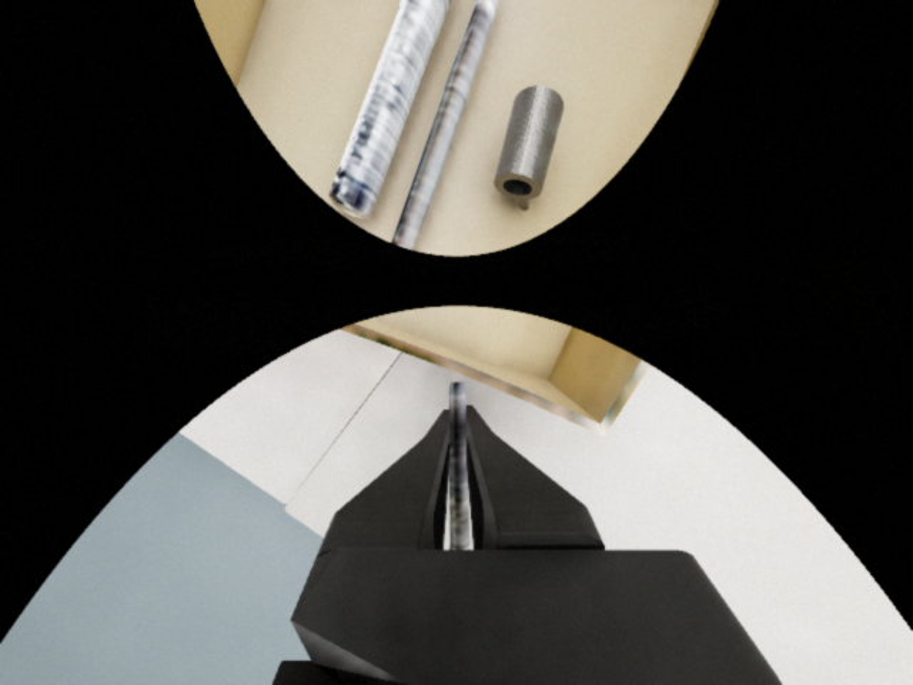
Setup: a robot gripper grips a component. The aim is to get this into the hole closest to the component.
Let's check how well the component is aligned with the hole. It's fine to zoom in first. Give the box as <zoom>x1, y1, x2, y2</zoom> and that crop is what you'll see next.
<zoom>290, 50, 700, 460</zoom>
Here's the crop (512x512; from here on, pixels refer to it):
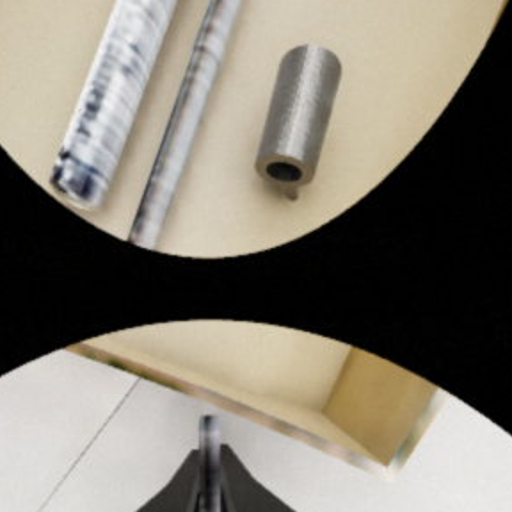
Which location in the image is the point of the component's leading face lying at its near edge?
(207, 416)
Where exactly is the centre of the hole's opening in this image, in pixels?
(283, 172)
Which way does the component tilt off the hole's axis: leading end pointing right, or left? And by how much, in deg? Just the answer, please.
15° left
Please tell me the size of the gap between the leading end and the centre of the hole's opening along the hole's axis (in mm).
96
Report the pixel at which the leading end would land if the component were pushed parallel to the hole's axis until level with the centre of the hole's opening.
(273, 158)
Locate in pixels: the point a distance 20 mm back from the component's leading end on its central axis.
(209, 466)
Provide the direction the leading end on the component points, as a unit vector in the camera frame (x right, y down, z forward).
[-0.02, -1.00, -0.02]
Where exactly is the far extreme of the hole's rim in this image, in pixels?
(281, 180)
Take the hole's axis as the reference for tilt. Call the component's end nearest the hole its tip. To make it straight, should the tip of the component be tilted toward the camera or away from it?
The tip should be tilted 3° toward the camera.
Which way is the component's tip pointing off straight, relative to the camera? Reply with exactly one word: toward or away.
away
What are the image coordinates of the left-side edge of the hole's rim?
(265, 168)
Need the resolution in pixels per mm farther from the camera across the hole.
1.3
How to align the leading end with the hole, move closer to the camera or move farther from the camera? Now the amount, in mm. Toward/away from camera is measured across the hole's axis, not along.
8 mm farther
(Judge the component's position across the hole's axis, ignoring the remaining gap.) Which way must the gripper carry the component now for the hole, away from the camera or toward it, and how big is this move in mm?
Away from the camera, 8 mm.
